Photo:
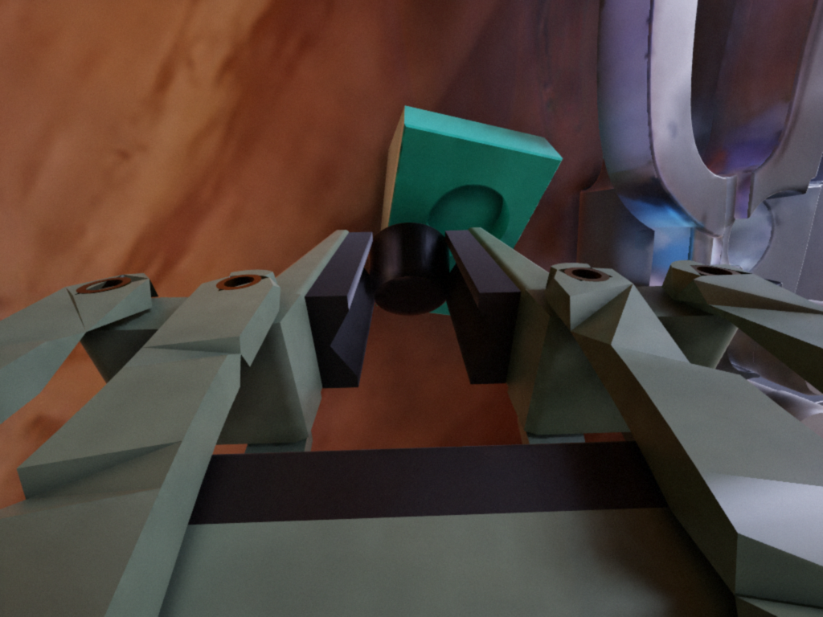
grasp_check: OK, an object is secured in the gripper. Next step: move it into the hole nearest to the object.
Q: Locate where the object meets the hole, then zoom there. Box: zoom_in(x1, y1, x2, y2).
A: zoom_in(260, 80, 590, 410)
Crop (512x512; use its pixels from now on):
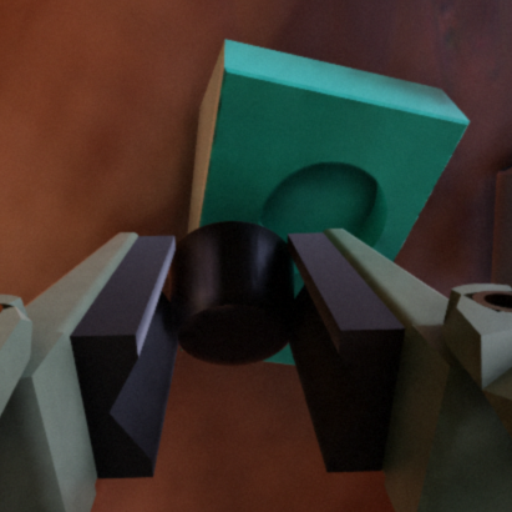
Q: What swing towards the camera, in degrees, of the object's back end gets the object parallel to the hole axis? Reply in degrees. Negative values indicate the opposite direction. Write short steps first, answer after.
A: If it were straight, the object would be seen about 37° from end-on
It's seen about 48° from end-on
Its back end leans 48 - 37 = 11° further from the camera, so its leading end points nearer to the camera
Answer: 11
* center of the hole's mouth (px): [321, 224]
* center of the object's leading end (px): [231, 267]
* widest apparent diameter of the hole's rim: 133 px
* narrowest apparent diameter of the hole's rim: 109 px
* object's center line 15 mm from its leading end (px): [233, 320]
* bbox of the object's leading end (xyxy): [168, 219, 294, 305]
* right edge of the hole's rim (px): [387, 214]
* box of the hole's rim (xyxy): [258, 162, 387, 275]
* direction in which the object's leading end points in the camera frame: [-0.03, -0.85, 0.52]
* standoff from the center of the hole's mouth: 15.7 mm
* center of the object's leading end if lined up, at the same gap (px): [331, 262]
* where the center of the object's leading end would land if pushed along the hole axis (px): [231, 229]
